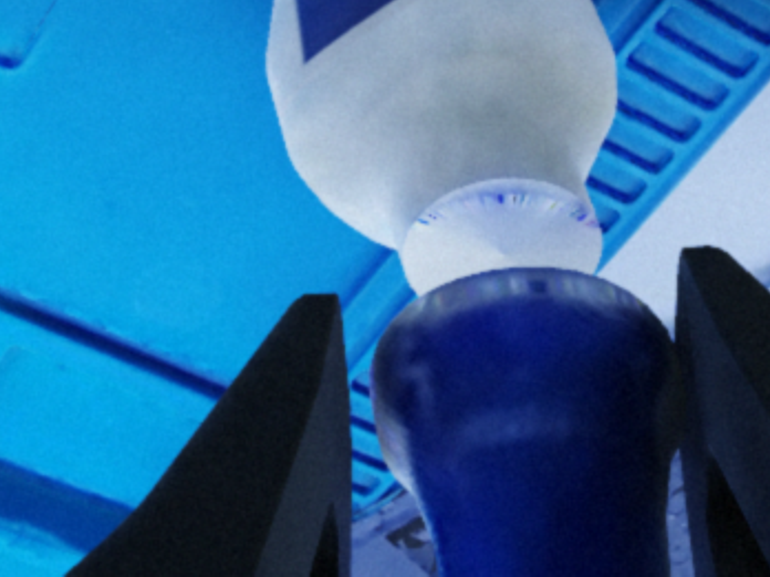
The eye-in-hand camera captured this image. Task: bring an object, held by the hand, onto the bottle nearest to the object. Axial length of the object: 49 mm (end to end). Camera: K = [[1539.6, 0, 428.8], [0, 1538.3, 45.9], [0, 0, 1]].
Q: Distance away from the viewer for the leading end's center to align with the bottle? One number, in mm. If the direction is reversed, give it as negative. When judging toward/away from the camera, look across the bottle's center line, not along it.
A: 7.0

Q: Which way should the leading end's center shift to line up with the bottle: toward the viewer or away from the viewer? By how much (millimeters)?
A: away, 7.0 mm

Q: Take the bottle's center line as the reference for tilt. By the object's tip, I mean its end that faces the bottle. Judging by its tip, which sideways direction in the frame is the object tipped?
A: Right

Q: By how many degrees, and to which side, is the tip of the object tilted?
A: 1.7° to the right

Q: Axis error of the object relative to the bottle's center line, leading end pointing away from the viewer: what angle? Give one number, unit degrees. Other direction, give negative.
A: -1.5
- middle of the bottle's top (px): (501, 255)
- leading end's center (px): (521, 369)
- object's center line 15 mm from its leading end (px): (546, 534)
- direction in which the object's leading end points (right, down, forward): [-0.06, -0.55, 0.83]
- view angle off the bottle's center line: 40.2 deg
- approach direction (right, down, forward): [-0.09, -0.52, 0.85]
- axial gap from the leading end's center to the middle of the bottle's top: 21.4 mm
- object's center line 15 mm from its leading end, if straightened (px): (552, 529)
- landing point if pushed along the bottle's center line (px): (487, 194)
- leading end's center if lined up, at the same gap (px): (537, 434)
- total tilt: 2.3 deg
